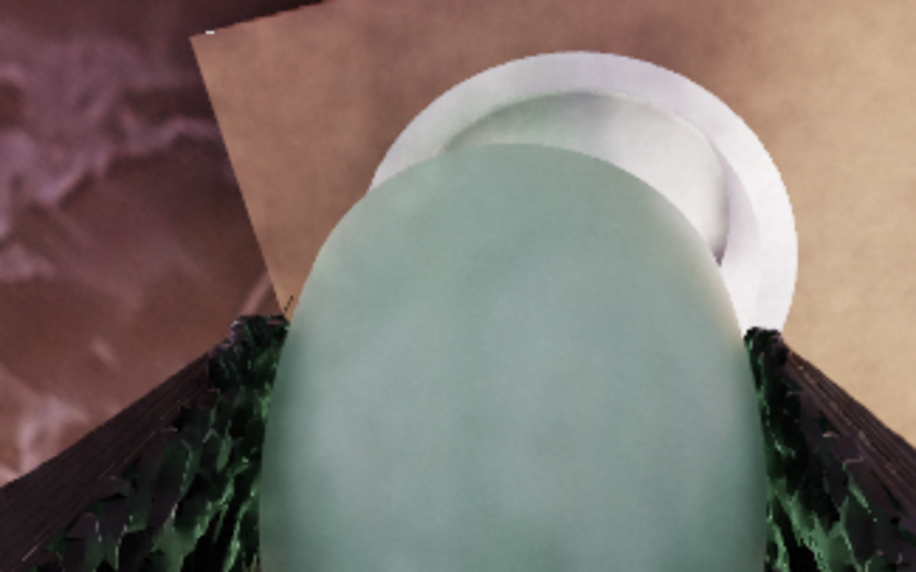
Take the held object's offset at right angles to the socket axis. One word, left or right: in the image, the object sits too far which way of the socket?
left
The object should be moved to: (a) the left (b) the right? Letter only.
b
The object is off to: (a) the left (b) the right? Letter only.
a
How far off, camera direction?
1.6 mm too close to the camera.
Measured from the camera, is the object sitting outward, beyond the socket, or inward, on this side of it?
Inward
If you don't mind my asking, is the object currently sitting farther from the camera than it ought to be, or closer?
closer
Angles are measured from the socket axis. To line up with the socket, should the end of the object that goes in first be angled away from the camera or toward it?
away
